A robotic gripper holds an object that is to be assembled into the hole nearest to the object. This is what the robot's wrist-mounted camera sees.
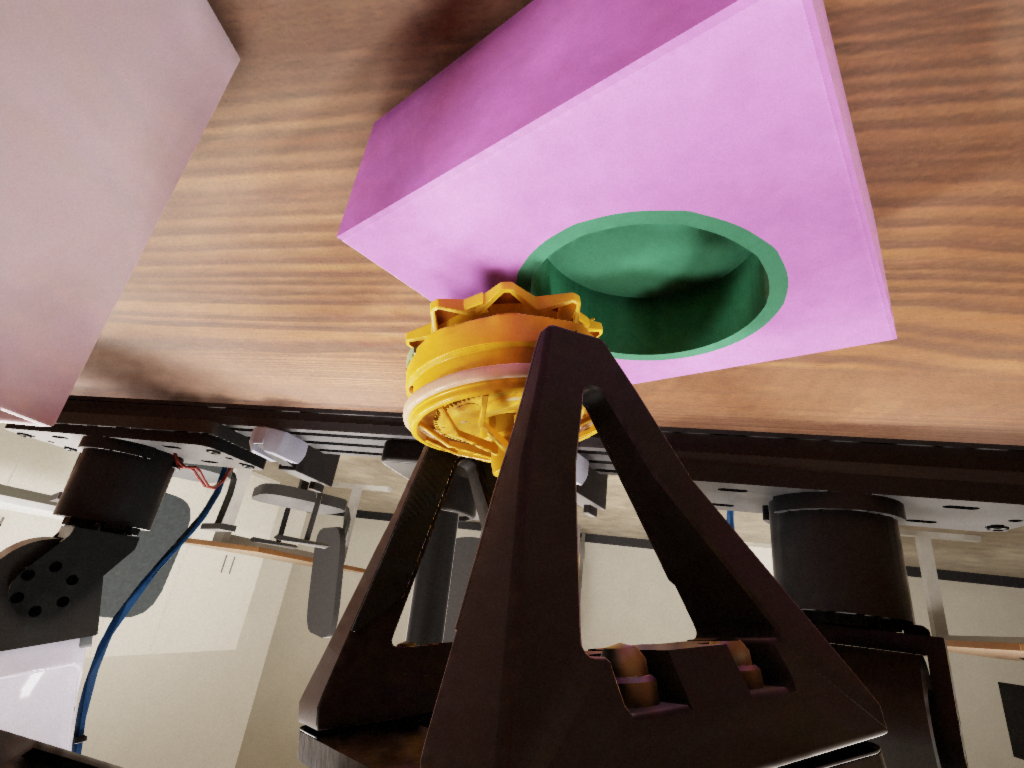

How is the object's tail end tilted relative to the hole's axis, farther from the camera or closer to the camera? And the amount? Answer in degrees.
0°
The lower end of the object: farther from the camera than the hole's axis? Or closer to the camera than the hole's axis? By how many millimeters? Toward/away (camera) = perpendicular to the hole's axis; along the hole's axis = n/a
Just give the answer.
10 mm farther
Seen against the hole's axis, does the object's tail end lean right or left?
Right
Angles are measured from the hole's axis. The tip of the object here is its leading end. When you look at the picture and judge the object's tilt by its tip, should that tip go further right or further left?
The tip should go further right.
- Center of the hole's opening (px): (643, 301)
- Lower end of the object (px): (504, 337)
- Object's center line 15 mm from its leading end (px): (508, 390)
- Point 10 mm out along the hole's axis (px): (641, 337)
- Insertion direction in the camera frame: [0.13, -0.91, 0.40]
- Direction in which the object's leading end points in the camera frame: [-0.07, -0.91, 0.41]
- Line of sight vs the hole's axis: 57°
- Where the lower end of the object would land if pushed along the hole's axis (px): (508, 311)
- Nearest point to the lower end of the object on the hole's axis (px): (642, 329)
